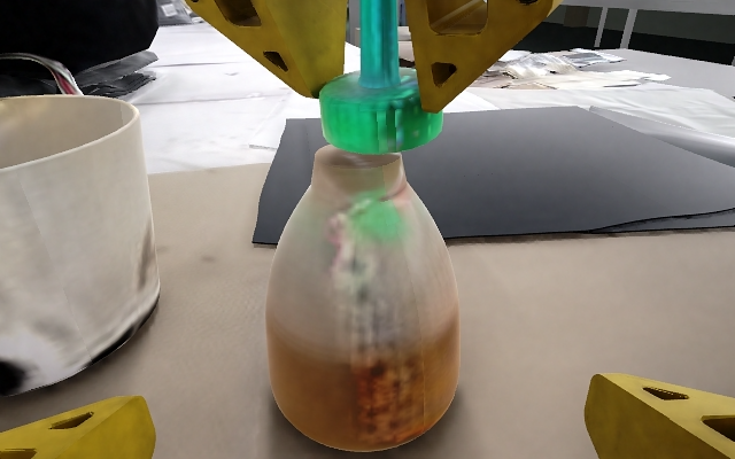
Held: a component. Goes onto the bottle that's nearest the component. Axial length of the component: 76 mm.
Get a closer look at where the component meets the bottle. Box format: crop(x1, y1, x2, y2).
crop(210, 0, 480, 270)
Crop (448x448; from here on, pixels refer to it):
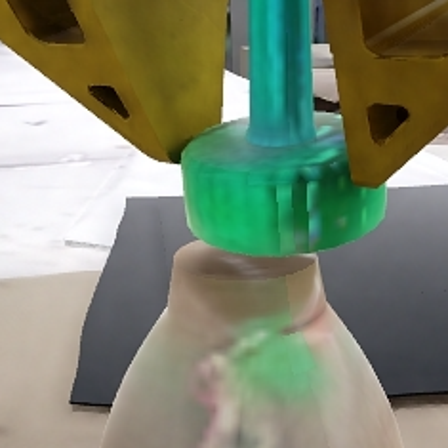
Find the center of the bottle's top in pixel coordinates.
(245, 254)
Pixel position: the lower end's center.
(286, 215)
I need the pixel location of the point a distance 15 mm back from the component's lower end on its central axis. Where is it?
(280, 121)
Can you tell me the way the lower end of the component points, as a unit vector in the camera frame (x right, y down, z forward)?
[0.08, 0.81, 0.58]
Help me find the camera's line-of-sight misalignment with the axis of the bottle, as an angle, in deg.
70.5
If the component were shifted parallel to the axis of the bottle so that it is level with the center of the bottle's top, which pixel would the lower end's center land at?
(285, 256)
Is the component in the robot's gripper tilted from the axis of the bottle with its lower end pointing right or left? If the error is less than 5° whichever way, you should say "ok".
ok
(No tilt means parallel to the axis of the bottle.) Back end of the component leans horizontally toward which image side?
Left
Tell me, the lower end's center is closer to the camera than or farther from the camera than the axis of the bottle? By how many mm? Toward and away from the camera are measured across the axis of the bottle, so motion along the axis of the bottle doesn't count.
1.1 mm closer
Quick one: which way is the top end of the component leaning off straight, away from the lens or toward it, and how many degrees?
Toward the lens, 6.3°
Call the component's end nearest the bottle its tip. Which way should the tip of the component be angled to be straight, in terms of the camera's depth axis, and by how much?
Toward the camera, 6.3°
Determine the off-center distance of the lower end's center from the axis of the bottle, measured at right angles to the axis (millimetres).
6.8
